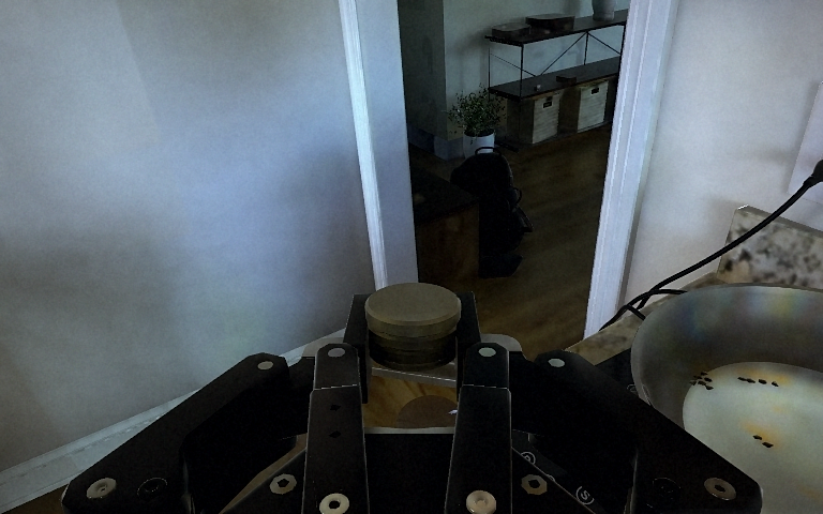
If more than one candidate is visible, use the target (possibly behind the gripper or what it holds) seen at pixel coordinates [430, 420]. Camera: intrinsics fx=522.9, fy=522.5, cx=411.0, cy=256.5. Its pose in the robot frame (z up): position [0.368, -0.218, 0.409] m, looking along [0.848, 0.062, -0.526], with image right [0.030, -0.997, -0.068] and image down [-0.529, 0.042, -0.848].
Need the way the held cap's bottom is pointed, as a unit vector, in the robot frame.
[-0.20, 0.05, -0.98]

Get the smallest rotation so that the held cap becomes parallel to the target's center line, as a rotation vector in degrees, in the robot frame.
[-3, -11, 0]

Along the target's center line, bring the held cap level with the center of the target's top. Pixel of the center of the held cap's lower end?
(420, 420)

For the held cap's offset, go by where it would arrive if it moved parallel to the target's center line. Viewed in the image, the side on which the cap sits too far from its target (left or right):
Left

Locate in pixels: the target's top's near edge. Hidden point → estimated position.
(432, 449)

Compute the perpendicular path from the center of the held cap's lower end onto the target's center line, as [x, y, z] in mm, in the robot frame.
[-0.3, -3.8, 0.0]

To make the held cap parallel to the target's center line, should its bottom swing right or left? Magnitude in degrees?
right, 4°

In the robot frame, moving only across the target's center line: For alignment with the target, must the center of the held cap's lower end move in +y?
no

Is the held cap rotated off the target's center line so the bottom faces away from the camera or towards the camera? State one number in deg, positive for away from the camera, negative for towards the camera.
-11

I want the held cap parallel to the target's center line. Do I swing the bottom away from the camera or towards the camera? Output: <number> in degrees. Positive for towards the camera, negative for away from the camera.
-11

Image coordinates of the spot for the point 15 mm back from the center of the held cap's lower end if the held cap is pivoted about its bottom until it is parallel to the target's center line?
(410, 310)

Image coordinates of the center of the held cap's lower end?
(413, 346)

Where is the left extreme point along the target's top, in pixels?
(396, 423)

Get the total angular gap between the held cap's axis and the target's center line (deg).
12°
